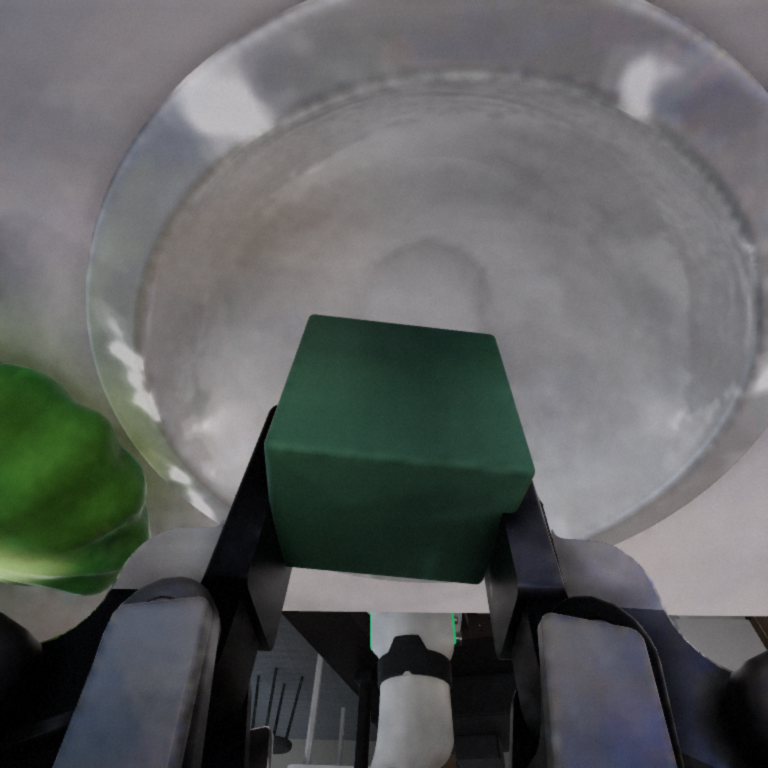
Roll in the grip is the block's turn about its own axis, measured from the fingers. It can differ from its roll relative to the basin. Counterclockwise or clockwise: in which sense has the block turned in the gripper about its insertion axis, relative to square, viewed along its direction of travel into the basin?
Clockwise

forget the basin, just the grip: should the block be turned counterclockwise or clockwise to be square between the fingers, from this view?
counterclockwise

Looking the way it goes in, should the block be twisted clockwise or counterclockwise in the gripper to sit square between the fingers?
It should be twisted counterclockwise in the gripper.

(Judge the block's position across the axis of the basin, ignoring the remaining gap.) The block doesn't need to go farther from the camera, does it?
Yes, it does.

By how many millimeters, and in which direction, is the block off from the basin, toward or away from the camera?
17.1 mm toward the camera

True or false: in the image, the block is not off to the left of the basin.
False

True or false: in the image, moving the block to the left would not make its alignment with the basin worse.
False
